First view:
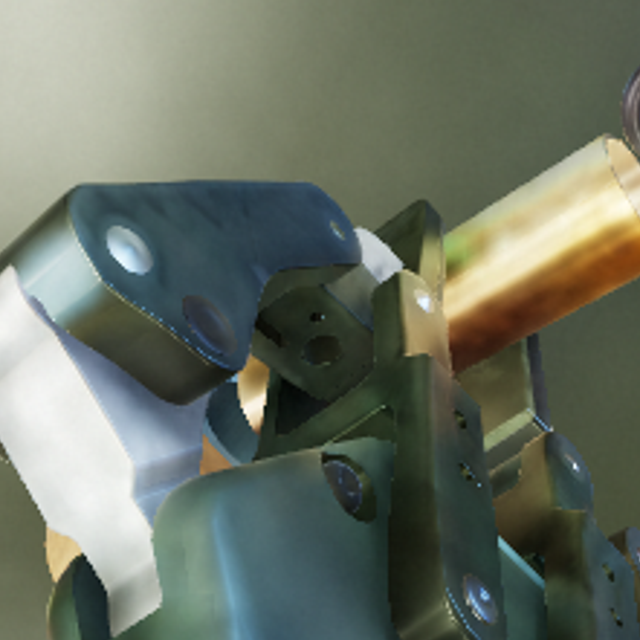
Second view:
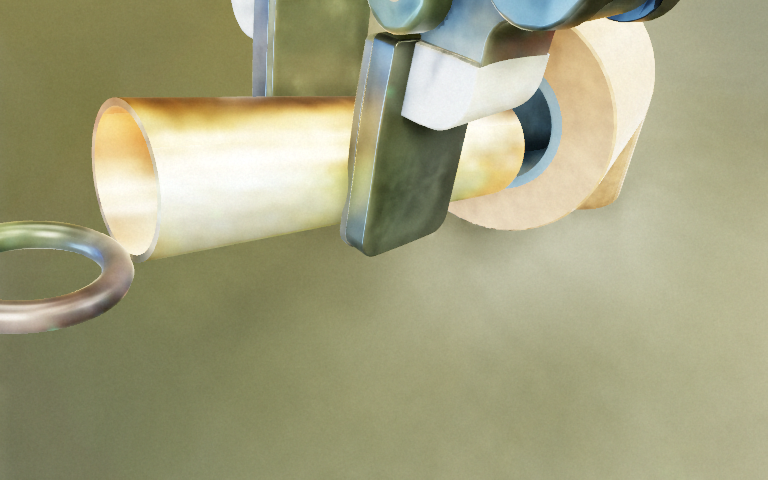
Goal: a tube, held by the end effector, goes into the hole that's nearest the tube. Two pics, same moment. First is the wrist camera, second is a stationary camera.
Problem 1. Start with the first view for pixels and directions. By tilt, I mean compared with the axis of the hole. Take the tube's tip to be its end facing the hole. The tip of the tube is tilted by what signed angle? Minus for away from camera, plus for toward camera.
-6°
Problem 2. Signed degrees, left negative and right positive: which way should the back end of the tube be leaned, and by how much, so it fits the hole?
-19°
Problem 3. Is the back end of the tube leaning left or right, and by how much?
Right, 19°
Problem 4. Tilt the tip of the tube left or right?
Right
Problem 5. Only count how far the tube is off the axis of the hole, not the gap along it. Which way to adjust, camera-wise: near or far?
Near.
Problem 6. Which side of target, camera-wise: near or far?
Far.
